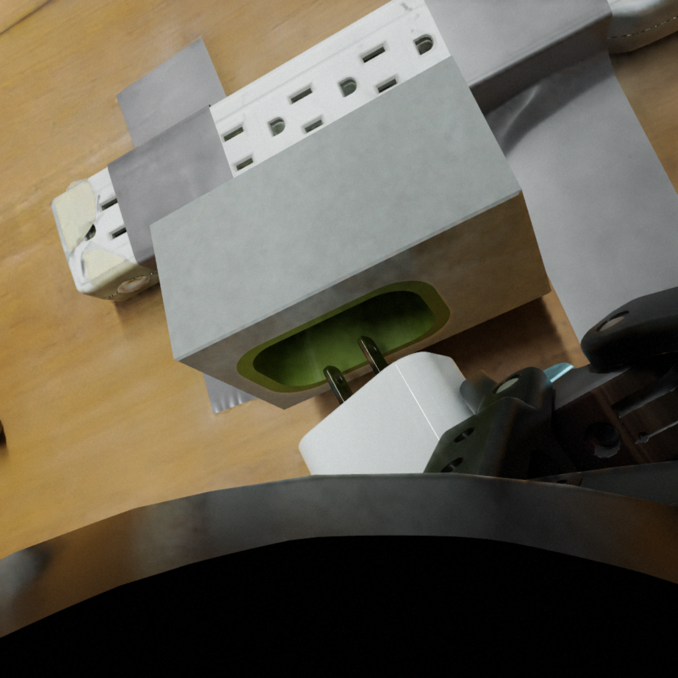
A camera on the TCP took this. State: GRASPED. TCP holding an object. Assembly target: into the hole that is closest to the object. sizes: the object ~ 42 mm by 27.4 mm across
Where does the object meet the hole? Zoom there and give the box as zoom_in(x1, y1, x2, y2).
zoom_in(160, 200, 460, 500)
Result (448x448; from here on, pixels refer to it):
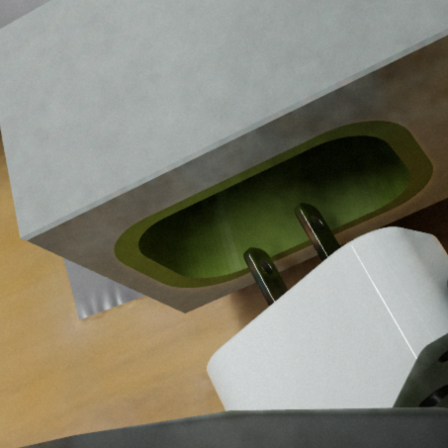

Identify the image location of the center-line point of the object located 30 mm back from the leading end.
[361, 377]

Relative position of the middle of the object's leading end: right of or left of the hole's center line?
Left

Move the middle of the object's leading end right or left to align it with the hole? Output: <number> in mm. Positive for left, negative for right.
-1

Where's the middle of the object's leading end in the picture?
[277, 228]

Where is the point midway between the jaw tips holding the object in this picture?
[372, 403]

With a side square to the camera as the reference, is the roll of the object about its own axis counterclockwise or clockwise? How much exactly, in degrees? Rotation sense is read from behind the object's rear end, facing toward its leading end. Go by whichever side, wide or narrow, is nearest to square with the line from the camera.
Counterclockwise, 27°

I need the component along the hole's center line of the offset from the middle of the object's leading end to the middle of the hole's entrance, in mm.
3 mm

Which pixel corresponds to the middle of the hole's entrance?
[276, 213]

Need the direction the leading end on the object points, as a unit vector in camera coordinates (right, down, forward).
[-0.44, -0.78, 0.44]

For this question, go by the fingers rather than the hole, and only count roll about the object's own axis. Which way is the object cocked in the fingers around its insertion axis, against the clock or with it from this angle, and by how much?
Against the clock, 17°

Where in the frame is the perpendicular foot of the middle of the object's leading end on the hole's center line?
[281, 227]

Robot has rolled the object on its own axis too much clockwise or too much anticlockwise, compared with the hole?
anticlockwise

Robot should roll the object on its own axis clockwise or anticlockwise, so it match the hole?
clockwise

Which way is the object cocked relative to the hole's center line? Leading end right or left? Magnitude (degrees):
Left, 11°

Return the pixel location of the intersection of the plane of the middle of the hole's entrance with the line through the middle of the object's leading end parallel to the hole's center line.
[273, 214]

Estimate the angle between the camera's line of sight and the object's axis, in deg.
65°

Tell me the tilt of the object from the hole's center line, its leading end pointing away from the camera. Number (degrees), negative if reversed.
1

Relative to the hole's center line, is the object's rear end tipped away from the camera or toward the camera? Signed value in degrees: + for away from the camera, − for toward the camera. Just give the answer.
-1
